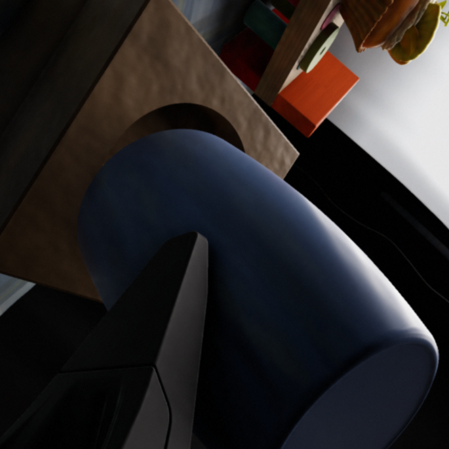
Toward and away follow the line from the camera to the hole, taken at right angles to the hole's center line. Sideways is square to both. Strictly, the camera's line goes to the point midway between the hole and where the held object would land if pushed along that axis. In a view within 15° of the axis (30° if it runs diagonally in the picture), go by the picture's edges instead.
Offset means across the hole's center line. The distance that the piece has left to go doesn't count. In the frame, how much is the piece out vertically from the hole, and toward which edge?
11.2 mm, toward the bottom edge
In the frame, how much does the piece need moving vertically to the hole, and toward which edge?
11.2 mm, toward the top edge
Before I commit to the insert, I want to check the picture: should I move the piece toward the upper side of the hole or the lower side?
Move it toward the upper side in the picture.
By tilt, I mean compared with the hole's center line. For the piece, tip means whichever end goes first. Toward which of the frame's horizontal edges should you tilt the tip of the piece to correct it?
Toward the bottom edge
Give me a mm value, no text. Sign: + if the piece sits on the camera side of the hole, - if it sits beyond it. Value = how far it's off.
5.9
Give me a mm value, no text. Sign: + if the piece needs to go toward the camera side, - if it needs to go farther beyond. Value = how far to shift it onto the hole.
-5.9
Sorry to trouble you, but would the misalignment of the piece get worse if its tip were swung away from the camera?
Yes
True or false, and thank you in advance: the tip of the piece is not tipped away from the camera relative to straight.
False
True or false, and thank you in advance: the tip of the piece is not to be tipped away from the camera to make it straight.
True
